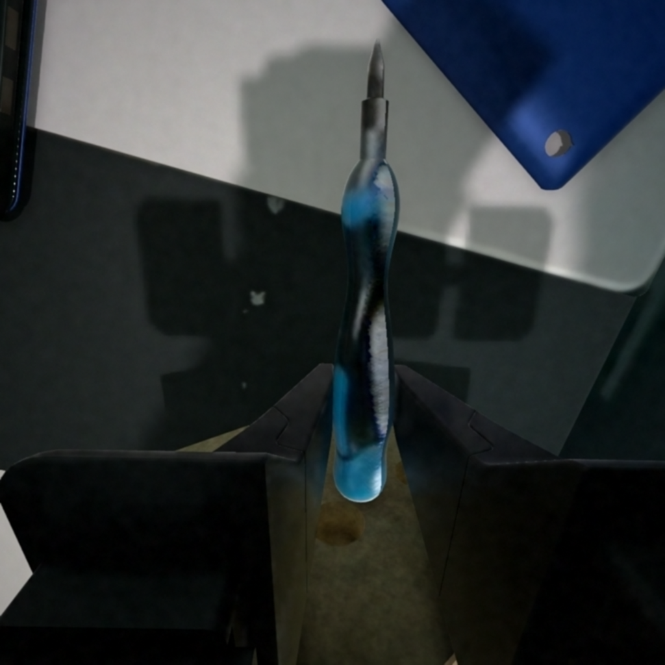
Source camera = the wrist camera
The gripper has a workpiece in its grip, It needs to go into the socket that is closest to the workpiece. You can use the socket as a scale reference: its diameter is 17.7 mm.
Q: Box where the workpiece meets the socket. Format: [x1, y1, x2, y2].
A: [130, 230, 480, 580]
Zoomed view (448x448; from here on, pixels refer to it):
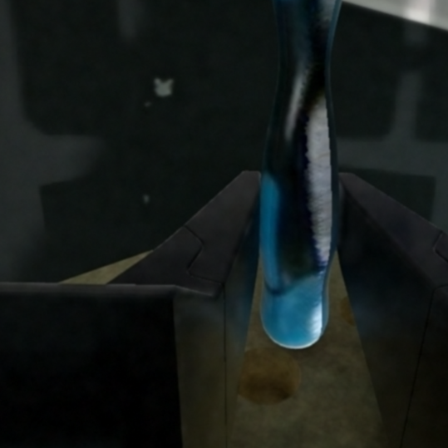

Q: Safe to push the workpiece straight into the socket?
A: Not yet. Tilt the workpiece's tail end 4° away from the viewer, pivoting on its leading end. Shift the workpiece 6.8 mm to the left and 7.0 mm toward the viewer. Then slide it straight in.

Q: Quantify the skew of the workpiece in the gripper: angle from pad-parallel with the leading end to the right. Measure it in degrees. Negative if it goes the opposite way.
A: 1

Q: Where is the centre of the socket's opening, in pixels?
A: (265, 373)

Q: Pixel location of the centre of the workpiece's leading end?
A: (293, 330)

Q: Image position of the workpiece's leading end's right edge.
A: (321, 331)

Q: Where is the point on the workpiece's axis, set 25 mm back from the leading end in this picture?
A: (297, 248)

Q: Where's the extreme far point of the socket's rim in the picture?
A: (266, 347)

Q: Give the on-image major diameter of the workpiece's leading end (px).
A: 56

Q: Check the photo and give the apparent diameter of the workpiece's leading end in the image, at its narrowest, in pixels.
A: 42

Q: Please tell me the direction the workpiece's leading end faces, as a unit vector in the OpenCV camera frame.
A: [-0.01, 0.93, 0.36]

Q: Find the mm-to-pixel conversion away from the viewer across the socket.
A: 3.2

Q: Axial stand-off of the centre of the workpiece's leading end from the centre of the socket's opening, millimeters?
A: 7.2 mm

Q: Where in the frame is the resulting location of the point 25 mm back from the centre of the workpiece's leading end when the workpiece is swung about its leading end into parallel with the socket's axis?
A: (295, 244)

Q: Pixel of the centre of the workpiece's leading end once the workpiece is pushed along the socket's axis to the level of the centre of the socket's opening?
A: (292, 353)
